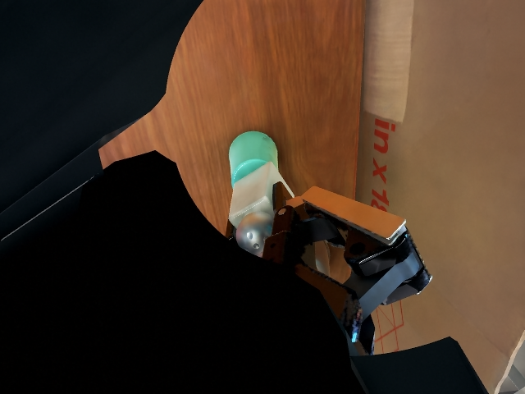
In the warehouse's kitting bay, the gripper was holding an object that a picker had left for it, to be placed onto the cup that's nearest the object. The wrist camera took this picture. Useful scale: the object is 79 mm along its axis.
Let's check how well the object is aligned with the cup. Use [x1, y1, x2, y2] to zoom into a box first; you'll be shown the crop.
[210, 100, 380, 270]
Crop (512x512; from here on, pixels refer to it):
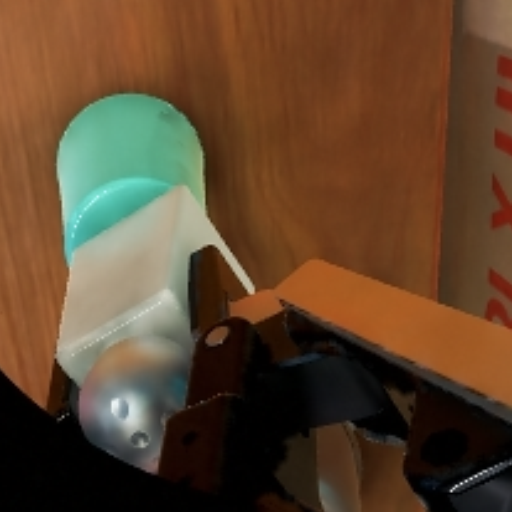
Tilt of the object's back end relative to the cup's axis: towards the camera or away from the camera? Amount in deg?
3° towards
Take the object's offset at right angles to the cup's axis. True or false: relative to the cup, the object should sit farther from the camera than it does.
False
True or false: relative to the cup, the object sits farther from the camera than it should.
True
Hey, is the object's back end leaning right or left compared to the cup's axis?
Left
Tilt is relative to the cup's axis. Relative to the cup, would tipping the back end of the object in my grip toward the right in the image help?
Yes
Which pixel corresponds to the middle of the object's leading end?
(164, 269)
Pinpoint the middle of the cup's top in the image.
(137, 248)
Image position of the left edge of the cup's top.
(66, 256)
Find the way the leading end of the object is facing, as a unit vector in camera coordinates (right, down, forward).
[0.06, -0.41, 0.91]
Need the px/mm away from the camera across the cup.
3.4
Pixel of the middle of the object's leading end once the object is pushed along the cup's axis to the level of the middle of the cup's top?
(163, 261)
